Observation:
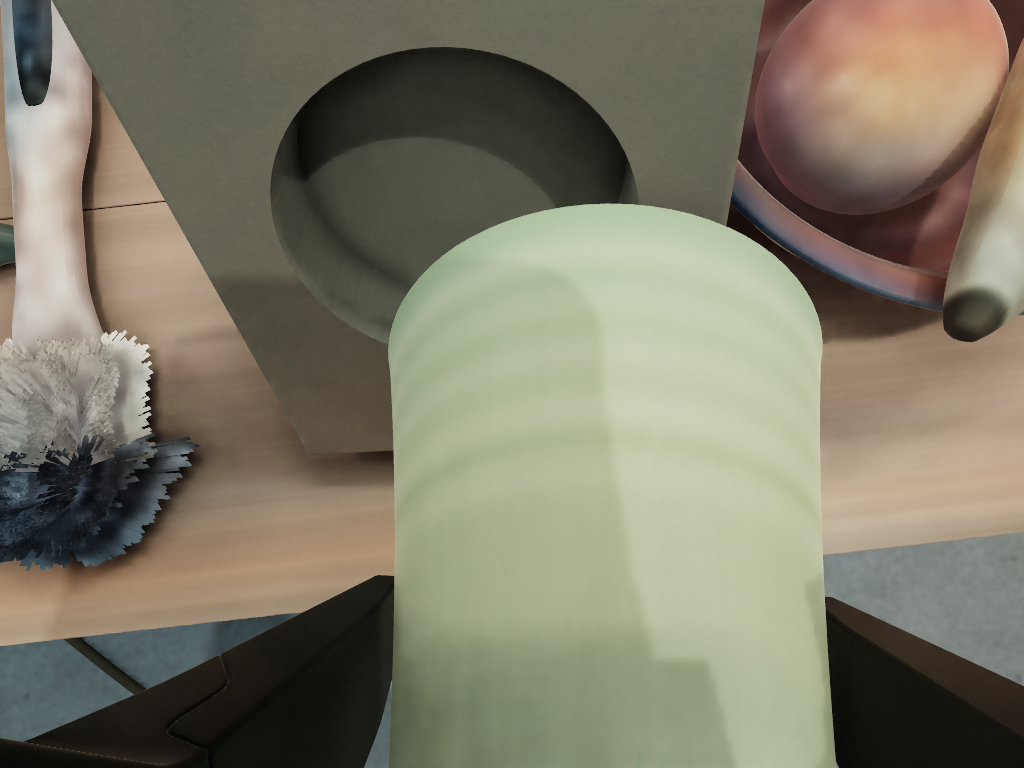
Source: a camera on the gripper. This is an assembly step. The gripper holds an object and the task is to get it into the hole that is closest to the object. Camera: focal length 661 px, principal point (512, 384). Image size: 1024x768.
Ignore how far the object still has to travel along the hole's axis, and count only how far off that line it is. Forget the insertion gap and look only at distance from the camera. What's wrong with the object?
Too far from the camera.
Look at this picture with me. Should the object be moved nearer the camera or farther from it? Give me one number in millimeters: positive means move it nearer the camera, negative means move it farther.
+6.0 mm
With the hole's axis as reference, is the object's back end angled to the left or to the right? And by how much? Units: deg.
left, 3.7°
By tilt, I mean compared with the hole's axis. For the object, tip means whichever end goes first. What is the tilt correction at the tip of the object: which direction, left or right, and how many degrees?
Left, 3.7°
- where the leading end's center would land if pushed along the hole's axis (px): (583, 255)
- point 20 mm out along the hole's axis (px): (451, 294)
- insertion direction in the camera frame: [0.01, -0.75, 0.66]
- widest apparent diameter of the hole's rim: 370 px
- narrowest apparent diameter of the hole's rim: 308 px
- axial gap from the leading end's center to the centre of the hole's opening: 38.0 mm
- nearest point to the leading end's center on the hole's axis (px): (444, 358)
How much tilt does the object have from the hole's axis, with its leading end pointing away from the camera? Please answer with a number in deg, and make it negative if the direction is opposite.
-0.9
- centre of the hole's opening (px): (457, 235)
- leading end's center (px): (596, 378)
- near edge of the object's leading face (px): (619, 200)
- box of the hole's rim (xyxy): [271, 49, 639, 358]
